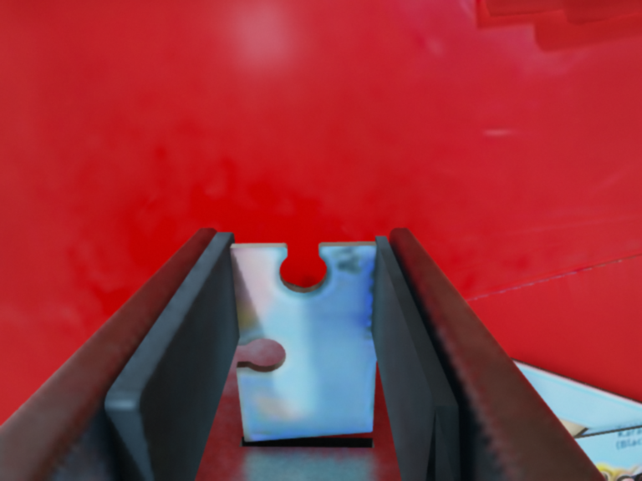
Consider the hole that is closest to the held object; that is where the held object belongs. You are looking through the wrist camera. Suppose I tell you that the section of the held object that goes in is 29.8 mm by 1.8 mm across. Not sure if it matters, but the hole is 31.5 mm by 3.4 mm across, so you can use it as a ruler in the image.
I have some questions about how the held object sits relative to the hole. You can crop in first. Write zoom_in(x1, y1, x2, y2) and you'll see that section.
zoom_in(170, 151, 500, 481)
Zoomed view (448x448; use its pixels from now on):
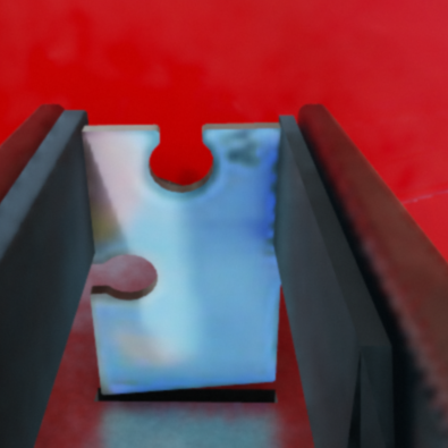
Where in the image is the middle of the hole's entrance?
(186,395)
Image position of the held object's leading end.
(187,386)
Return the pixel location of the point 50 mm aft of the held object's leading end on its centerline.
(187,127)
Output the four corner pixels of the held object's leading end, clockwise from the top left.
(102,385), (269,378), (271,387), (101,395)
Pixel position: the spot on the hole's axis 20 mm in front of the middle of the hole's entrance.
(187,288)
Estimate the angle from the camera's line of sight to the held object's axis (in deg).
38°
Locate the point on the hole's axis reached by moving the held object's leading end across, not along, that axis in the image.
(186,385)
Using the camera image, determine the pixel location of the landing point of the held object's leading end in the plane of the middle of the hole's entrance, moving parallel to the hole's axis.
(187,397)
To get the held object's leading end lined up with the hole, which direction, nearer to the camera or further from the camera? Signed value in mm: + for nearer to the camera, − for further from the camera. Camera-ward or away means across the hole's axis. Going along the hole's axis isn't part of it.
-0.5
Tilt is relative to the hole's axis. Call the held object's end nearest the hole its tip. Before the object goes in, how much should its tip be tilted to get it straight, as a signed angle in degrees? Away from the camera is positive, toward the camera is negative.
-15°
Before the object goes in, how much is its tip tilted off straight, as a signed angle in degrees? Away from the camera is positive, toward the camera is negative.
+15°
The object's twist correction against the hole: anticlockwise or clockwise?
The twist correction is clockwise.
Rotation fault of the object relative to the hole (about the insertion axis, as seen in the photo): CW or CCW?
CCW
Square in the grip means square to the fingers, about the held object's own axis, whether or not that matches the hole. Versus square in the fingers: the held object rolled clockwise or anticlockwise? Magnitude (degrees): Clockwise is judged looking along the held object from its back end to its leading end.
Anticlockwise, 3°
